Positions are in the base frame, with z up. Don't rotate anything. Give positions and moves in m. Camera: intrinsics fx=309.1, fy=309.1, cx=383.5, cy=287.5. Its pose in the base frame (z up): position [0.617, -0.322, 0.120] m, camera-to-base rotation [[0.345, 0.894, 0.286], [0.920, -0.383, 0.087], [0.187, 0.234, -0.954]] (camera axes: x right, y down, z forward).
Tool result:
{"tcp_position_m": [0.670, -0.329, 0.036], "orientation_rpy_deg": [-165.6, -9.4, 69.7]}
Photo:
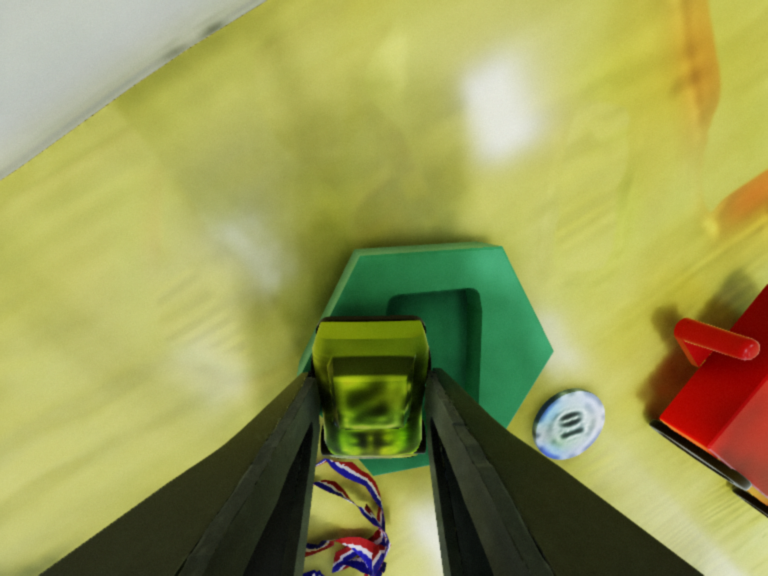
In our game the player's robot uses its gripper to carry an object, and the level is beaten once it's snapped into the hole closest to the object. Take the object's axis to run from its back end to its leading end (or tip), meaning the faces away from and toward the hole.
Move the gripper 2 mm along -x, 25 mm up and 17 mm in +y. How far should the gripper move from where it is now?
[-0.002, 0.017, 0.025]
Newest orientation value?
[-165.6, -9.4, 69.7]
